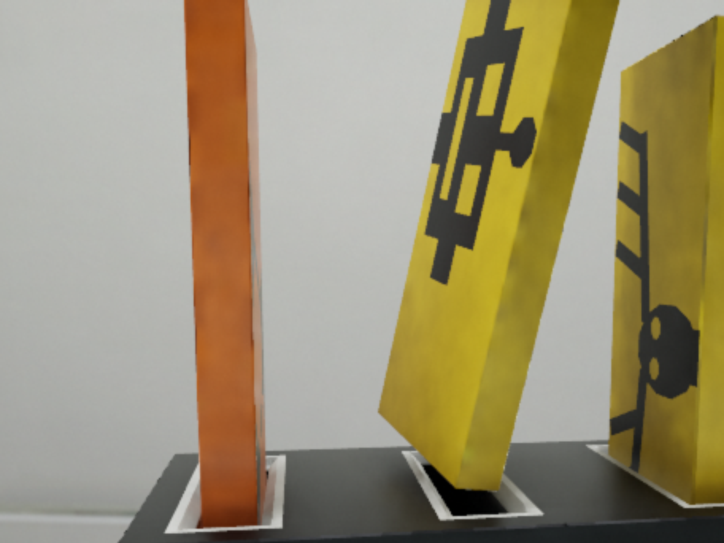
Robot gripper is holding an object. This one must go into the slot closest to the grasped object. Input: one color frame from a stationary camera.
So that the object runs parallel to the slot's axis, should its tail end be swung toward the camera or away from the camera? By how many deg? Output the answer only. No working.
4 degrees away
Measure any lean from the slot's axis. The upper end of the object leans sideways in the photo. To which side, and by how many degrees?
Right, 12°
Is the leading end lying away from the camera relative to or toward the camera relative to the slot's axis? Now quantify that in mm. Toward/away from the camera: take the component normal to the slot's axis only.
0.3 mm toward
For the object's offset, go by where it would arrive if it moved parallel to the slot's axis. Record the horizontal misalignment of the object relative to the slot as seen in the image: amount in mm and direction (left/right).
4.8 mm left
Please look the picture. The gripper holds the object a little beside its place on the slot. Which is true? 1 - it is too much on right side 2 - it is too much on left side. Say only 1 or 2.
2
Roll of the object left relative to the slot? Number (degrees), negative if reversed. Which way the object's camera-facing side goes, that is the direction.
-13
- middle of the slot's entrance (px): [462, 478]
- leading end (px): [431, 448]
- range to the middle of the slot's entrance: 13.3 cm
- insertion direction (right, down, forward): [-0.01, 0.99, 0.14]
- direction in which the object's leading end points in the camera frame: [-0.22, 0.96, 0.19]
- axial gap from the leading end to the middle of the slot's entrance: 4.7 mm
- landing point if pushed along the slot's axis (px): [431, 479]
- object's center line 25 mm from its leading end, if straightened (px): [432, 284]
